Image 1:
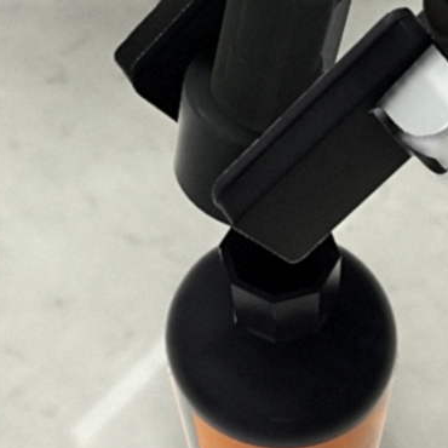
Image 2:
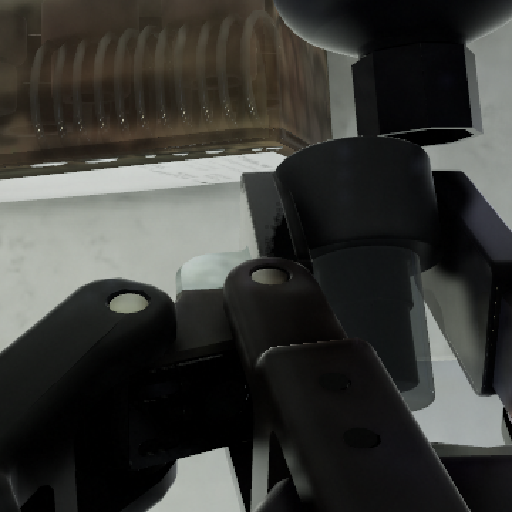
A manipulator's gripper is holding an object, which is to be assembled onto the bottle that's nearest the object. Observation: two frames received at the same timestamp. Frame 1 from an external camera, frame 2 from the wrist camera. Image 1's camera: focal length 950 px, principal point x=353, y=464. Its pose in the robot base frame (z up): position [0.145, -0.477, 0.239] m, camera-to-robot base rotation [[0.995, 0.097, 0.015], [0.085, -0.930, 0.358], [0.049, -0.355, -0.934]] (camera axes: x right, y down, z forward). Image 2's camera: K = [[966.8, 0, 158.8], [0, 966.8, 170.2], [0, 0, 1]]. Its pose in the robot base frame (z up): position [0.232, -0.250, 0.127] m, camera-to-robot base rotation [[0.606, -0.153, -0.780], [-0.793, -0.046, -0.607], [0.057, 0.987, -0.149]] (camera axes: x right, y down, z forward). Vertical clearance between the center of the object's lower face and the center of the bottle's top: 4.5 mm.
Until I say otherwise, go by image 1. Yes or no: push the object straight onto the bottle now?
No. Tilt the object's tail end 13° left and 9° closer to the camera, pivoting on its leading end. Shift the object 4 mm right and 12 mm closer to the camera. Then slide it straight on.
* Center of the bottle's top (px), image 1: x=279, y=249
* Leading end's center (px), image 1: x=248, y=176
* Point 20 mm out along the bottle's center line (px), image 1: x=276, y=175
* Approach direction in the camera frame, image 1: [-0.05, 0.35, 0.93]
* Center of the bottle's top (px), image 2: x=419, y=139
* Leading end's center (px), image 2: x=350, y=167
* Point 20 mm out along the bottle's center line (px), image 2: x=431, y=255
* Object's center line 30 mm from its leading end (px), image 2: x=372, y=342
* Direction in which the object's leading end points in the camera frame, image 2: [-0.03, -0.91, 0.41]
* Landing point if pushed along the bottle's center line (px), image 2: x=348, y=141
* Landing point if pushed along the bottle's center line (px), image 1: x=250, y=193
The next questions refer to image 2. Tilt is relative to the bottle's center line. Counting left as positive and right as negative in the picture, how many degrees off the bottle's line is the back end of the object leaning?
-3°
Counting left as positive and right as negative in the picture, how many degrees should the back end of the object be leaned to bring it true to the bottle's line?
3°
